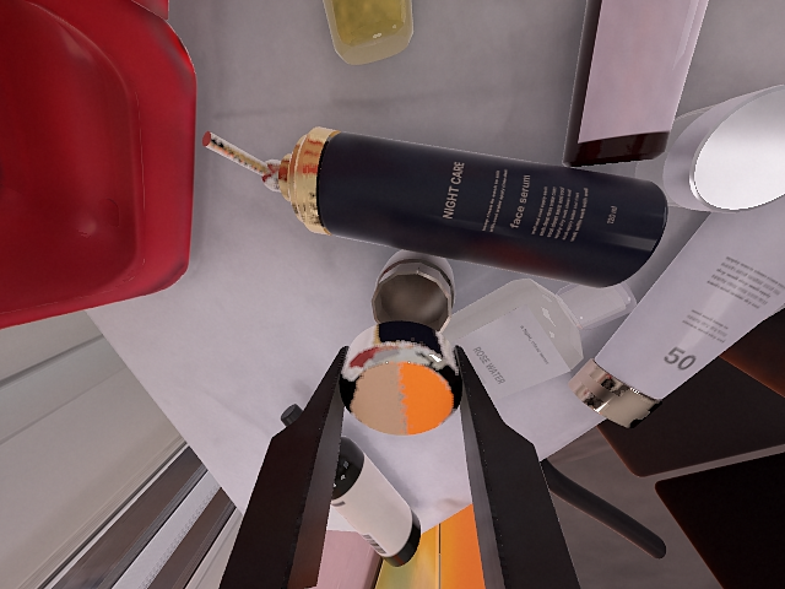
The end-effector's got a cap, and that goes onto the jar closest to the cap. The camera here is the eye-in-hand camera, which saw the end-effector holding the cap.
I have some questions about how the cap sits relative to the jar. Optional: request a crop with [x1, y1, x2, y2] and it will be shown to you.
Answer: [240, 200, 500, 460]
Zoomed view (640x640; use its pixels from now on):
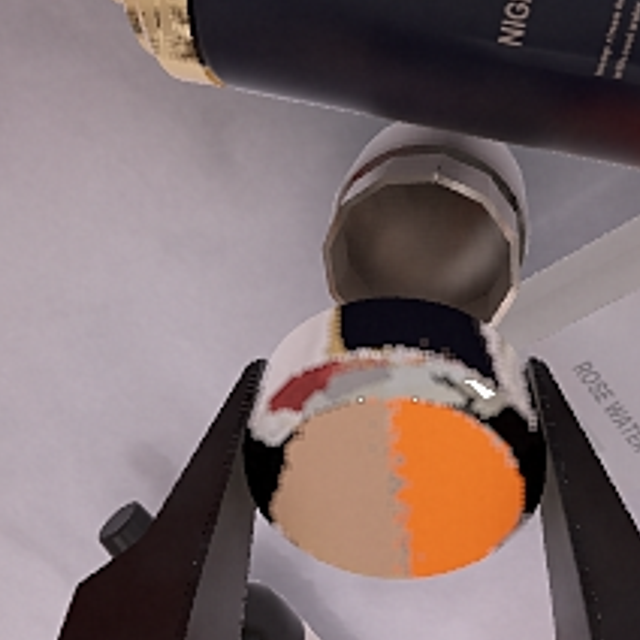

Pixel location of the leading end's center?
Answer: [395, 410]

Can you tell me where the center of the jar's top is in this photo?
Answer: [419, 268]

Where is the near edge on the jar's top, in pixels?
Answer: [439, 175]

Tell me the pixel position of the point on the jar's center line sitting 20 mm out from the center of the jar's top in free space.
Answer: [405, 328]

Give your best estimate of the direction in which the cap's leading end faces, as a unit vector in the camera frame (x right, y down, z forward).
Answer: [0.05, -0.47, 0.88]

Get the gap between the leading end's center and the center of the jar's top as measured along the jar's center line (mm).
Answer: 26.9

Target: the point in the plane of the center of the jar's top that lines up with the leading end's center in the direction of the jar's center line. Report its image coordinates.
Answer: [415, 315]

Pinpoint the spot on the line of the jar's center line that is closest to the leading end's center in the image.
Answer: [399, 354]

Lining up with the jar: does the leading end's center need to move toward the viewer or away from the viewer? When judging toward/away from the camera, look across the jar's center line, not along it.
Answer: Toward

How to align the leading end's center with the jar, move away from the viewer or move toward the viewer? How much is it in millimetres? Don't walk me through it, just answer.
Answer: 9.9 mm toward
